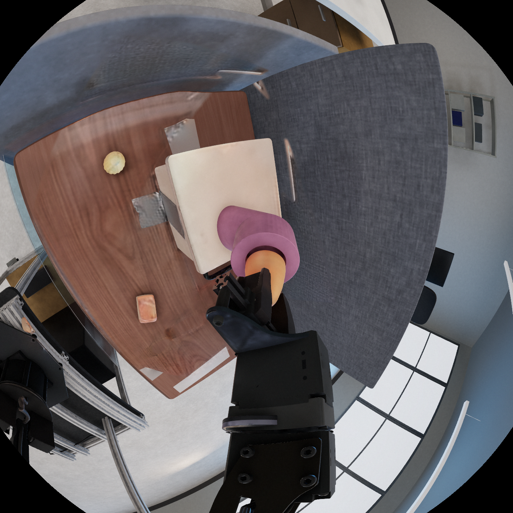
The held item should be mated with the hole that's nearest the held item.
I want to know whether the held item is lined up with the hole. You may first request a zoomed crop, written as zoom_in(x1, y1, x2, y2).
zoom_in(220, 200, 320, 300)
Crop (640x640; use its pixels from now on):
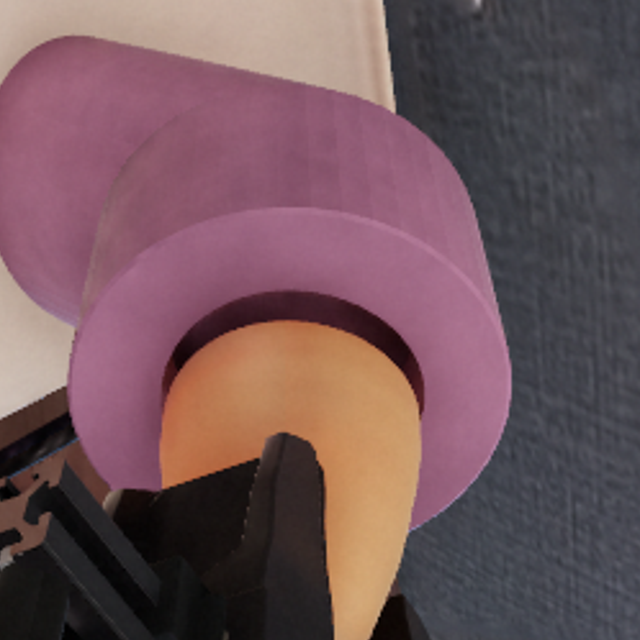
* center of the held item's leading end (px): (288, 424)
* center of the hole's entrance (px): (289, 403)
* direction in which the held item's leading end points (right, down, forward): [0.04, -0.59, 0.81]
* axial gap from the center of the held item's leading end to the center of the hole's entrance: 1.9 mm
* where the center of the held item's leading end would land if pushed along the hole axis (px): (288, 416)
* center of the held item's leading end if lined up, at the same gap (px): (289, 411)
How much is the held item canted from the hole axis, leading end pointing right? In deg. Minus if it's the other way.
1
